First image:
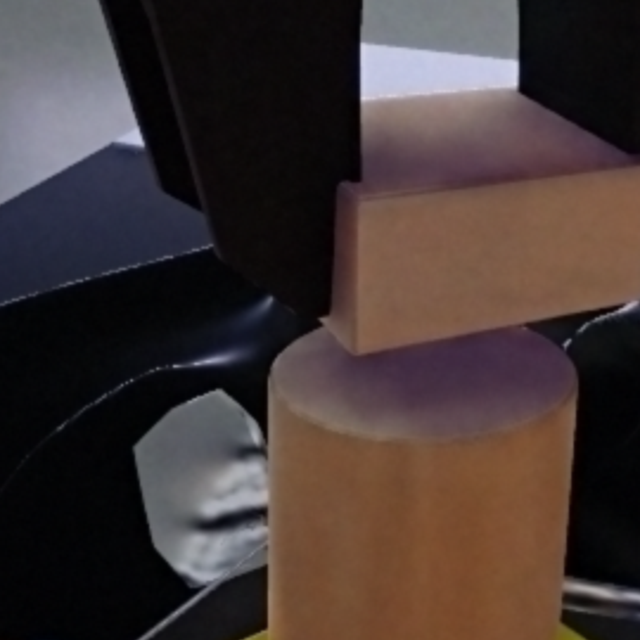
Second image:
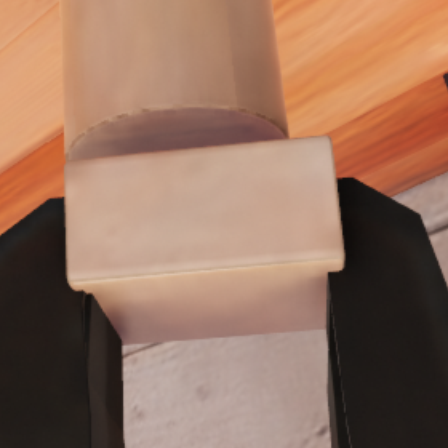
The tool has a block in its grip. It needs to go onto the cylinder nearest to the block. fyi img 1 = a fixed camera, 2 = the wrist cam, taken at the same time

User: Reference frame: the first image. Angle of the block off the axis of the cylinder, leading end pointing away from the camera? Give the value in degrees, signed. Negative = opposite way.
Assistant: 1

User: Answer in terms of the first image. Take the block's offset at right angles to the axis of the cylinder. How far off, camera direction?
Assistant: 6.2 mm too far from the camera.

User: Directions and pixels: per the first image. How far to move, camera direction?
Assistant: 6.2 mm toward the camera.
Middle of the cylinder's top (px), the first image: (427, 367)
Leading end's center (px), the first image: (444, 273)
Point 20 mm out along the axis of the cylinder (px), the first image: (435, 168)
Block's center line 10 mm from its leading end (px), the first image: (446, 177)
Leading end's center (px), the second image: (207, 191)
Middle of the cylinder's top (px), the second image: (177, 157)
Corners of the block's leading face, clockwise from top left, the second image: (61, 156), (331, 130), (331, 221), (108, 241)
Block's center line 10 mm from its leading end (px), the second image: (213, 270)
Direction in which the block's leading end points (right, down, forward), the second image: [-0.05, -0.91, 0.42]
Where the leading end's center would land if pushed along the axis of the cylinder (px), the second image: (202, 137)
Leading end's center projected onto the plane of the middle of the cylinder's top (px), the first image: (441, 341)

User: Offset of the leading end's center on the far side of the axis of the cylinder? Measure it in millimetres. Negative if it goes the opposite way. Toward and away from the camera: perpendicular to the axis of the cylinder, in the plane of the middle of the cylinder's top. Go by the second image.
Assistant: -5.3

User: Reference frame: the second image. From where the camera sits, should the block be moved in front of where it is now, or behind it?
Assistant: behind
